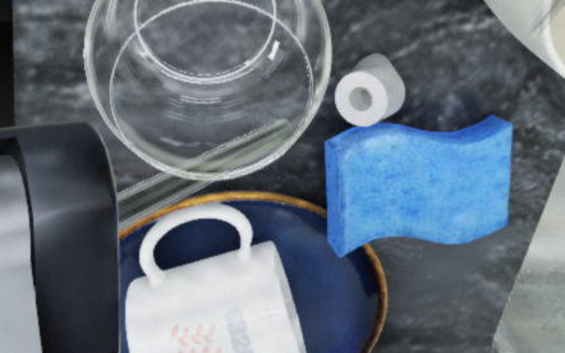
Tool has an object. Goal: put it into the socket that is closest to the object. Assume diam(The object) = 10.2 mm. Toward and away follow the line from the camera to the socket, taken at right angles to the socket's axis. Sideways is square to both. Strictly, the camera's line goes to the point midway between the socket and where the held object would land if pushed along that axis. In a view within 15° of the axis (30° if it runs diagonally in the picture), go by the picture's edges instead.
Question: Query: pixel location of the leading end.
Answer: (283, 130)
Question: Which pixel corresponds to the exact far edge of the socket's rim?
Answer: (350, 103)
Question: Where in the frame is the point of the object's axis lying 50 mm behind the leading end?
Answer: (221, 161)
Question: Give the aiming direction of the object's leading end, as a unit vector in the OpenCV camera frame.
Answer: [0.52, -0.12, 0.85]
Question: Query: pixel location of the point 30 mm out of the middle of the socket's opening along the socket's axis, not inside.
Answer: (339, 107)
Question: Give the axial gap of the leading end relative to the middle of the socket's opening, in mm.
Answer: 94.4 mm
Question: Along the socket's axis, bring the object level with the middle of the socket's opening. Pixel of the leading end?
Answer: (363, 97)
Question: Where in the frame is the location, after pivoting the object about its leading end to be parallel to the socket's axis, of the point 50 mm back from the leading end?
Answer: (219, 156)
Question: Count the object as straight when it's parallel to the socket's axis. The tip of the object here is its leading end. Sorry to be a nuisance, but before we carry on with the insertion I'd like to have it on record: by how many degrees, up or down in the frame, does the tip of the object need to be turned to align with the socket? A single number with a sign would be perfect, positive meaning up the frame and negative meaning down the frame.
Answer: -2.0°
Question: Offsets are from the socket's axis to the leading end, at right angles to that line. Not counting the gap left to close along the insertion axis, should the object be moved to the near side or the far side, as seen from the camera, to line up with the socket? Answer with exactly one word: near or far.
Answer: far
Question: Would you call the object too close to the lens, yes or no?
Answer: Yes
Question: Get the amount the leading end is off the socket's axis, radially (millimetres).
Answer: 1.8 mm
